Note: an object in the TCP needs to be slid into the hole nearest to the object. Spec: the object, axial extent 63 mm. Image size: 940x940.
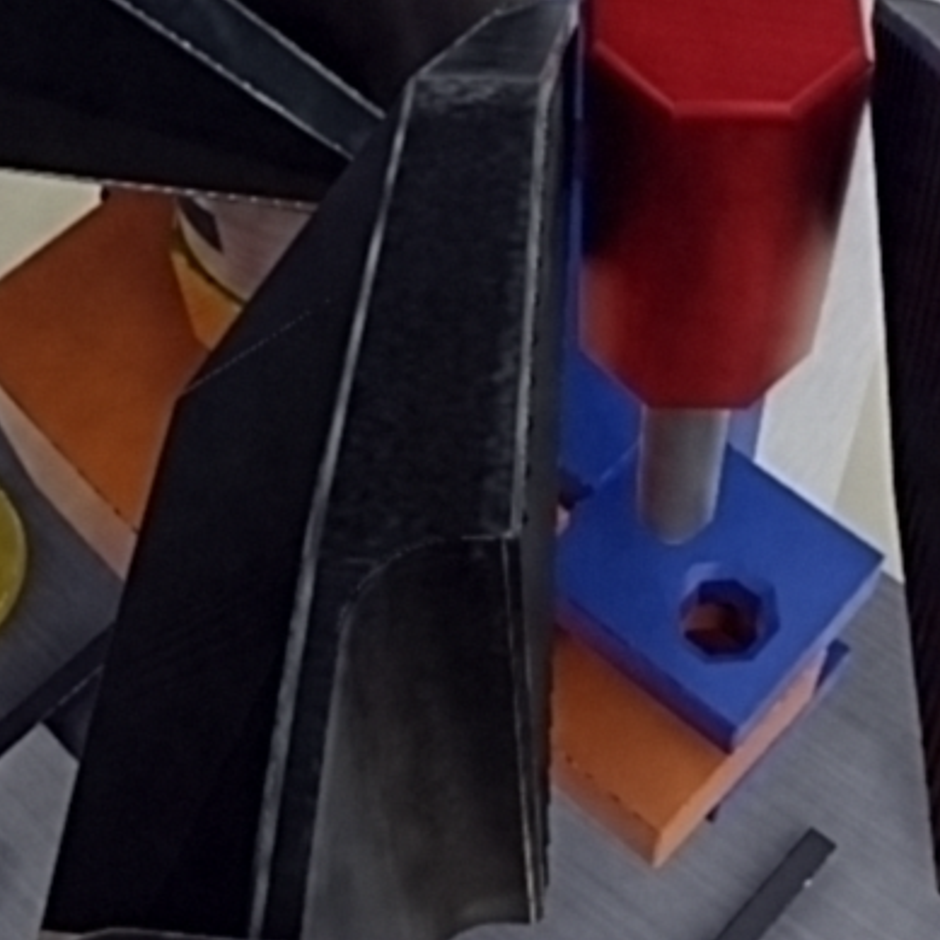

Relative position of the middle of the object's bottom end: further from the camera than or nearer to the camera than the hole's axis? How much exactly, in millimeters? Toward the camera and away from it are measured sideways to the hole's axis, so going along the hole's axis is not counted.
2 mm further
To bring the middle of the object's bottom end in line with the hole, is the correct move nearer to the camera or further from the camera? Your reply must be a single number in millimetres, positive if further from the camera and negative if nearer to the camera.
-2
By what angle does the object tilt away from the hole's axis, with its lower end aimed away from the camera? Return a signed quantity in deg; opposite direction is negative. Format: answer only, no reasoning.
0.6
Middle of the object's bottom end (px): (672, 531)
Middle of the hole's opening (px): (723, 611)
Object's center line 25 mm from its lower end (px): (688, 380)
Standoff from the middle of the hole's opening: 10 mm
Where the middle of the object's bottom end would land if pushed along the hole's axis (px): (667, 579)
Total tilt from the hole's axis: 0.7 deg
